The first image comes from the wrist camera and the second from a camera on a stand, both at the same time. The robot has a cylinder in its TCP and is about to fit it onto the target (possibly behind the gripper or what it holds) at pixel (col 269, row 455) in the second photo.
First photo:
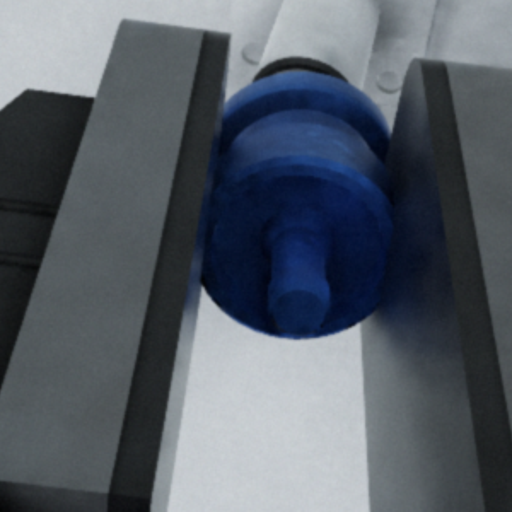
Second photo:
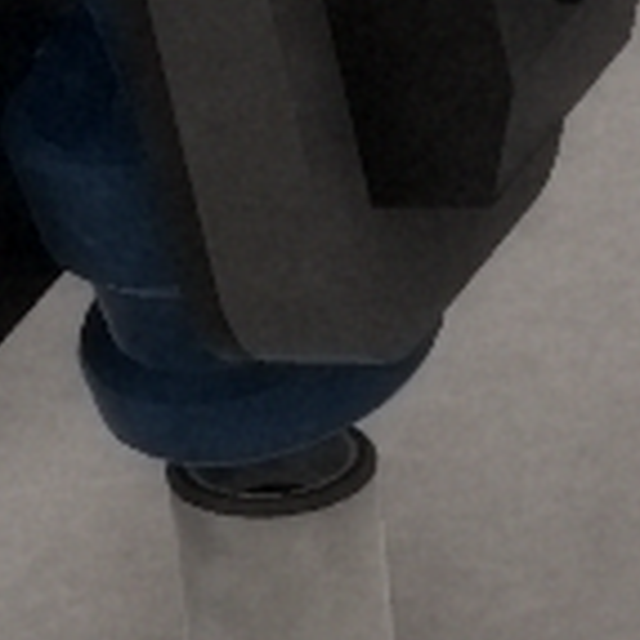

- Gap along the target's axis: 3 mm
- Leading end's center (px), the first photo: [298, 156]
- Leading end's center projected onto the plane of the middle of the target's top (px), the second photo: [281, 425]
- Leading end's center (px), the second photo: [275, 357]
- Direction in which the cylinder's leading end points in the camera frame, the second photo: [0.32, 0.75, 0.58]
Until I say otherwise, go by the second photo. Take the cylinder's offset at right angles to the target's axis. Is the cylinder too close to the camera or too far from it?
Too far
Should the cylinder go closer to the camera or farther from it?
Closer
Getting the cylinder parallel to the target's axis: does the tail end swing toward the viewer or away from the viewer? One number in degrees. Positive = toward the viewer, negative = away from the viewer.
-9.0
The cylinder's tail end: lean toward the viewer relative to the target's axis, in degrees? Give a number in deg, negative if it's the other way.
9.0
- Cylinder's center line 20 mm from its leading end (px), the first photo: [299, 292]
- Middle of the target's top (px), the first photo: [302, 106]
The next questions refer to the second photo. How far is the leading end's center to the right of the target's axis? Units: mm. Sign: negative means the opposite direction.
1
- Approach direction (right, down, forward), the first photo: [0.18, -0.60, 0.78]
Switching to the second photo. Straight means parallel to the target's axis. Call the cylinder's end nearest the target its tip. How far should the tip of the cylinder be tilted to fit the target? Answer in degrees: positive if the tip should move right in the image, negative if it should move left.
-13.5°
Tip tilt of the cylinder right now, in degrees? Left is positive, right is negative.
-13.5°
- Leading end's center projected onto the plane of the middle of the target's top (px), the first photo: [304, 133]
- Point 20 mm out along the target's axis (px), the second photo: [227, 4]
